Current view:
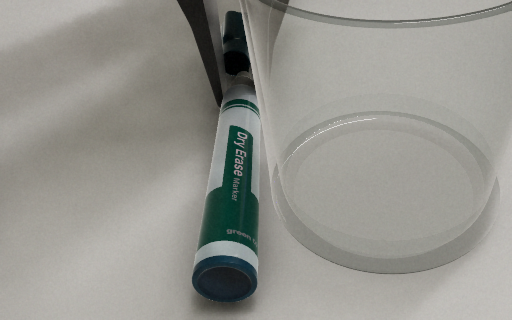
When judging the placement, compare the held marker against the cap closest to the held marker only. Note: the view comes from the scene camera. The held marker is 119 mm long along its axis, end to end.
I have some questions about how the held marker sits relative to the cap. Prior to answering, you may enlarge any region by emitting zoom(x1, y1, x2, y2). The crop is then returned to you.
zoom(190, 40, 290, 140)
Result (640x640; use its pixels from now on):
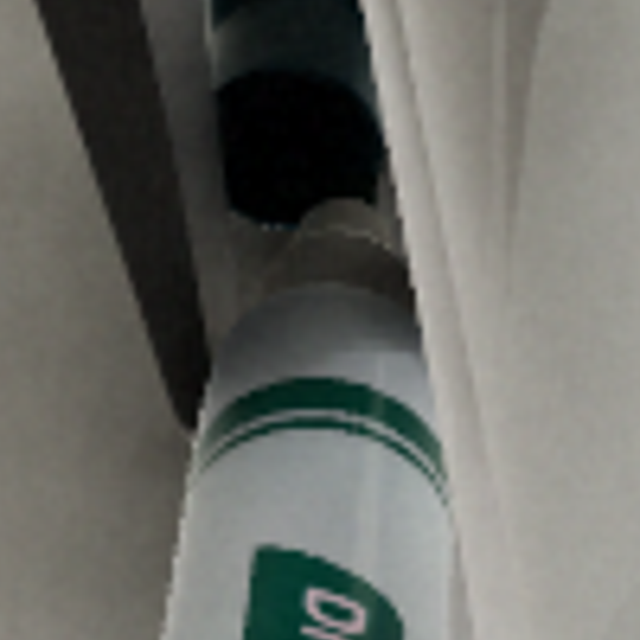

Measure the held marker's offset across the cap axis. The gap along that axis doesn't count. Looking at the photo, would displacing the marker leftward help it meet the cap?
Yes

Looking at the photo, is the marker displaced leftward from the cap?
No

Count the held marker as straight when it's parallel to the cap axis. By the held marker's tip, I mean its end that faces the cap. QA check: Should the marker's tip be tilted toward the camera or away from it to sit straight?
The tip should be tilted 3° toward the camera.

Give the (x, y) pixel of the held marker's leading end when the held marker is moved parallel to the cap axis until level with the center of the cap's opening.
[351, 173]

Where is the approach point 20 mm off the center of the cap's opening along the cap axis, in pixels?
[271, 313]

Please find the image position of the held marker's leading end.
[350, 189]

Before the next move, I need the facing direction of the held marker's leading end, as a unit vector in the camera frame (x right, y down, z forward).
[0.03, -0.65, 0.76]

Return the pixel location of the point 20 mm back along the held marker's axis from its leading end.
[336, 343]

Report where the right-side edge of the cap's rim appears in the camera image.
[373, 159]
